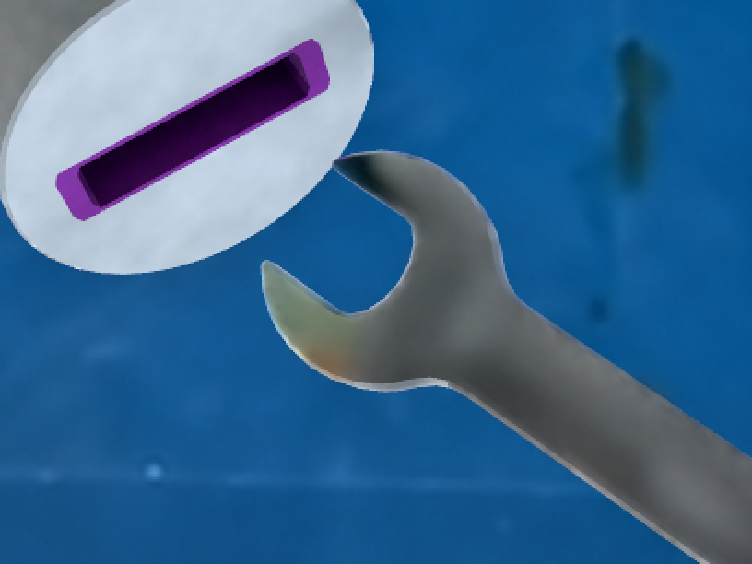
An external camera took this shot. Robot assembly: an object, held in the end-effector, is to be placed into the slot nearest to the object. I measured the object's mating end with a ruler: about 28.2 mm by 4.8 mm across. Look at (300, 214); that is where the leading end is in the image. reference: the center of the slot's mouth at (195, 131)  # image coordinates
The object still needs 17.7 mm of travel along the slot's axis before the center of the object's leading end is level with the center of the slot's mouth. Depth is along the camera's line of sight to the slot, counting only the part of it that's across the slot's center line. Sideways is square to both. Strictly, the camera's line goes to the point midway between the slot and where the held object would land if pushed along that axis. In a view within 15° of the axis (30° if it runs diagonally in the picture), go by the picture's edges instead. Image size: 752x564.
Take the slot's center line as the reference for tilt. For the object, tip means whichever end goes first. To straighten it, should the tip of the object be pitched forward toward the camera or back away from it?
The tip should be pitched back away from the camera.
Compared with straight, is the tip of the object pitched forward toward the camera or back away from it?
The tip is pitched forward toward the camera.
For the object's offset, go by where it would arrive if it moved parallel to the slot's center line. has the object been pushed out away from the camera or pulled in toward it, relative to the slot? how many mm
pushed out away from the camera, 3.3 mm
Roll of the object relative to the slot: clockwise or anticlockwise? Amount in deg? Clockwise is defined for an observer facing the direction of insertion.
Anticlockwise, 18°
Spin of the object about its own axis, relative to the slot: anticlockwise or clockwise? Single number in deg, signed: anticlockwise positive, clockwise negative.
+18
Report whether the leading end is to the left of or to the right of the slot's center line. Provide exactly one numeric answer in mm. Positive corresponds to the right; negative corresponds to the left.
+5.5
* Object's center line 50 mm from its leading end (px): (664, 467)
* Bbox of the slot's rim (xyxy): [73, 50, 312, 210]
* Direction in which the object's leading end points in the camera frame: [-0.74, -0.52, 0.42]
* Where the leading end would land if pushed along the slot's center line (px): (240, 122)
